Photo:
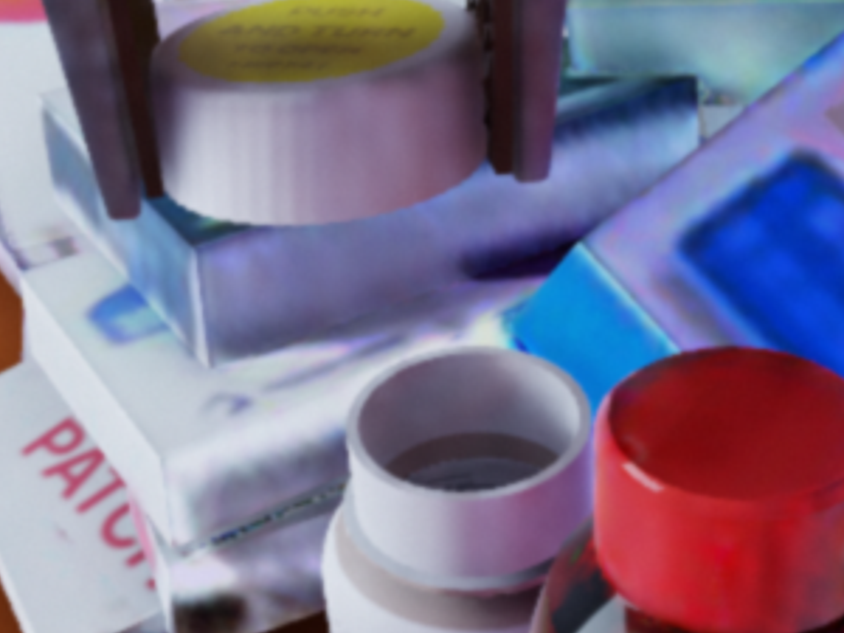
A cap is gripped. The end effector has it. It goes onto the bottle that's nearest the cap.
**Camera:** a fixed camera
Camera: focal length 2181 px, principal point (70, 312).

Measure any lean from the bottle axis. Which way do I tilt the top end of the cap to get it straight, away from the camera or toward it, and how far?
Toward the camera, 11 degrees

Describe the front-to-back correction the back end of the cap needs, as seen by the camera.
Leaning toward the camera

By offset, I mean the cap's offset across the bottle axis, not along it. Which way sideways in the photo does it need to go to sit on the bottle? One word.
right

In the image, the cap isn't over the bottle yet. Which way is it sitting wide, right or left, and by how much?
Left, 14.1 mm

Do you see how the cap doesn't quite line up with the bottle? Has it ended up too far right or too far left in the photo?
It's ended up too far left.

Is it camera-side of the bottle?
Yes.

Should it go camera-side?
No.

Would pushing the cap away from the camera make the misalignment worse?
No
